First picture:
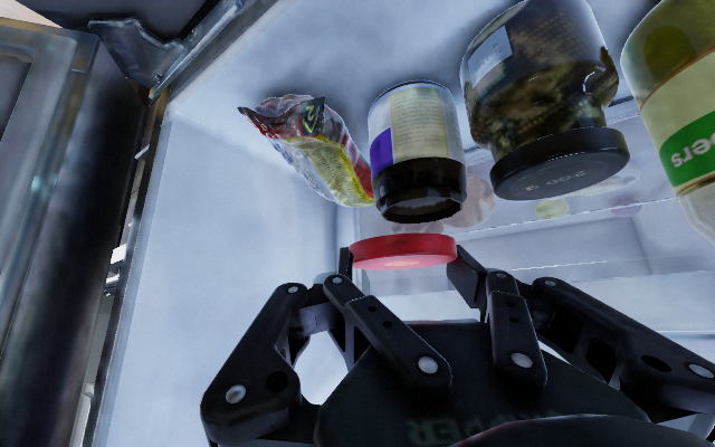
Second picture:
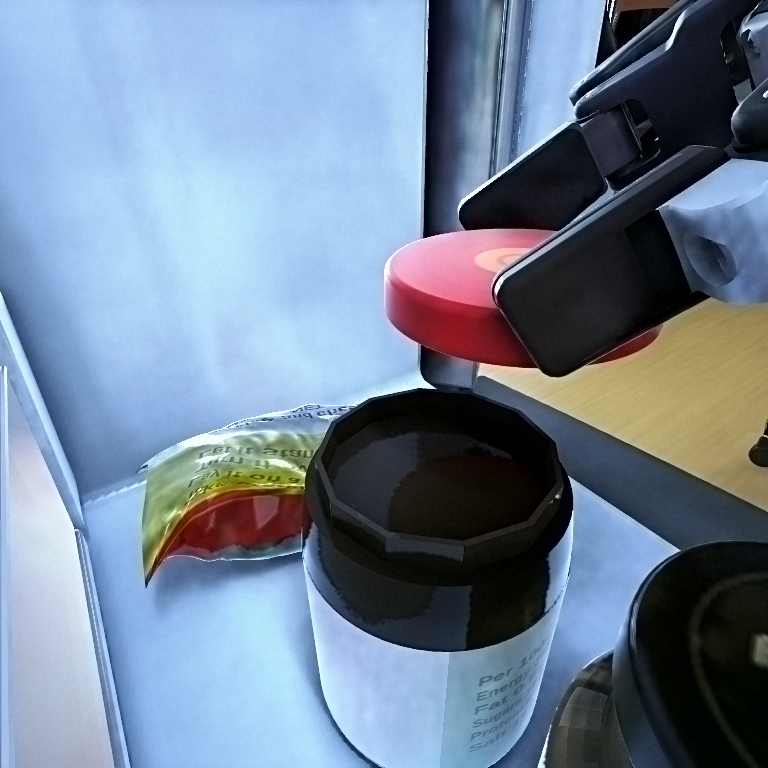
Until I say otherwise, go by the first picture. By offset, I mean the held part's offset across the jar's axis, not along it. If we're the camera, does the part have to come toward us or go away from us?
away from us
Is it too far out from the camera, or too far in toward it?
Too far in toward the camera, 24 mm.
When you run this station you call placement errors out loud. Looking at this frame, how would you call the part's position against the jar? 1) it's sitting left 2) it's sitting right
1
